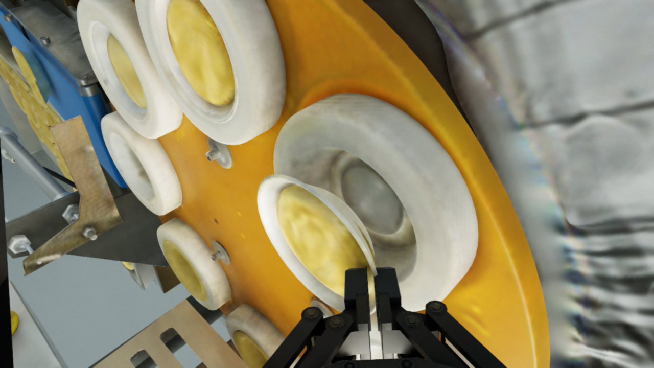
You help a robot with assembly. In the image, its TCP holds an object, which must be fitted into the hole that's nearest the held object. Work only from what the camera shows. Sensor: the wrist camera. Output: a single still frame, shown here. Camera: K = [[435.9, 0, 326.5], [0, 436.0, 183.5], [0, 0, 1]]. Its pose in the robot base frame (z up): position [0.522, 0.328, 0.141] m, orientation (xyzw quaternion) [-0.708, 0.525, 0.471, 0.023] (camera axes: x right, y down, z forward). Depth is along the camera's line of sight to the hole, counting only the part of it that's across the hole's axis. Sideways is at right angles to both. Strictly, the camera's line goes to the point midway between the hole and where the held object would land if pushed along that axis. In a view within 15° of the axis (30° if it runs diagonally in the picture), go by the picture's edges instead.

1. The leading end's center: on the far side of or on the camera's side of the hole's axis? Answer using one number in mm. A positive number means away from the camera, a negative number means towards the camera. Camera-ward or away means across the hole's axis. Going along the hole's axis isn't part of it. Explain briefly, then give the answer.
Leading end at (334, 230), hole at (350, 219)
Gap along the axis ≈ 4.4 mm
Pushed straight in, it lands at (341, 225)
Its miss has a component of 11.2 px away from the camera
Scale that way ≈ 1.19 px/mm
Offset = 11.2 / 1.19 = 9.4 mm
So: 9.4
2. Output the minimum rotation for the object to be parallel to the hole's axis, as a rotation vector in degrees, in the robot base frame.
[0, 3, 0]
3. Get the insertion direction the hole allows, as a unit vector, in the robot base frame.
[0.00, 0.00, -1.00]
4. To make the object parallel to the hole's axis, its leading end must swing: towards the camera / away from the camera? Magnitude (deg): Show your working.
If it were straight, the object would be seen about 59° from end-on
It's seen about 62° from end-on
Its rear end leans 62 - 59 = 3° away from the camera, so its leading end points towards the camera
So: away, 3 deg
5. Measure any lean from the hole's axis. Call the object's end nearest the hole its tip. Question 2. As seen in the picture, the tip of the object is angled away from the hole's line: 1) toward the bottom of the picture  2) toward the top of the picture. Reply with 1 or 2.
2
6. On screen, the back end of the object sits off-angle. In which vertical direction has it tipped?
Down
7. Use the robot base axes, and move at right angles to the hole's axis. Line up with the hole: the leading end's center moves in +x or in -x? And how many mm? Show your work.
Move down in the image ≈ 0.3 mm, along [-0.54, -0.84, 0.00]
Move away from the camera ≈ -9.5 mm, along [-0.84, 0.54, 0.00]
x: 0.3 × -0.54 + -9.5 × -0.84 = 7.8 mm
So: +x, 7.8 mm
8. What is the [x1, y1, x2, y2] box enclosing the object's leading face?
[297, 184, 376, 273]
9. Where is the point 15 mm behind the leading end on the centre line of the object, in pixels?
(311, 249)
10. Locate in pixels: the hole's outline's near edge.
(391, 188)
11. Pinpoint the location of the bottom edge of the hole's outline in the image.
(399, 282)
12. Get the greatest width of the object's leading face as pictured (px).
108 px
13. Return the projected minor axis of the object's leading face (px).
51 px
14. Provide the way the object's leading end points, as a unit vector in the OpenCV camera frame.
[0.69, -0.51, 0.52]
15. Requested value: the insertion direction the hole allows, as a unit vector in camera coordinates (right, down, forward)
[0.69, -0.46, 0.56]
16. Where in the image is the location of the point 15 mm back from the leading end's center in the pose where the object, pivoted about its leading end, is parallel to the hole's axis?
(311, 248)
